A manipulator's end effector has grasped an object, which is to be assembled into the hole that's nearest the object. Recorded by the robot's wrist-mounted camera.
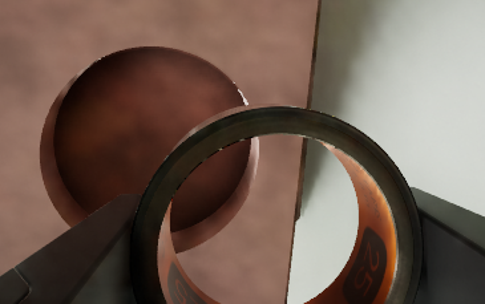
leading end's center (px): (264,218)
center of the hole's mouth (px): (150,154)
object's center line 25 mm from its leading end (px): (279,253)
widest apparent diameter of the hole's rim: 220 px
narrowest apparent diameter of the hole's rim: 210 px
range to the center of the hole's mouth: 14.2 cm
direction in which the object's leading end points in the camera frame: [-0.01, 0.00, 1.00]
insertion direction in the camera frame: [-0.06, -0.12, 0.99]

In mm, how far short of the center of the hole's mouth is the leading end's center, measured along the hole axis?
Can't tell exactly from nearly end-on: about 20 to 36 mm. A side view would help.
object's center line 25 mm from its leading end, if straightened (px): (286,271)
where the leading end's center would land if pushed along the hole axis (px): (249,184)

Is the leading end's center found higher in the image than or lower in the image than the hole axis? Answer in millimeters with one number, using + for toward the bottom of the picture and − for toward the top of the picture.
7.7

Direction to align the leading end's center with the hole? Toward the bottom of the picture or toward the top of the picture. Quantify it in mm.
up, 7.7 mm

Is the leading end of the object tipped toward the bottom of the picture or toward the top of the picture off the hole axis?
down

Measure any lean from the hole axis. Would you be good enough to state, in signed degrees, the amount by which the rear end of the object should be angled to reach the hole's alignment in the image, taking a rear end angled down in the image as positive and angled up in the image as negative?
+6.9°

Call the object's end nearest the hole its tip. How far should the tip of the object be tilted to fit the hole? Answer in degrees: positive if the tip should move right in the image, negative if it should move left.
-2.6°

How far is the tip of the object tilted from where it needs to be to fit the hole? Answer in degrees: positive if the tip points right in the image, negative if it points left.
+2.6°
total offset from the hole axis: 25.0 mm
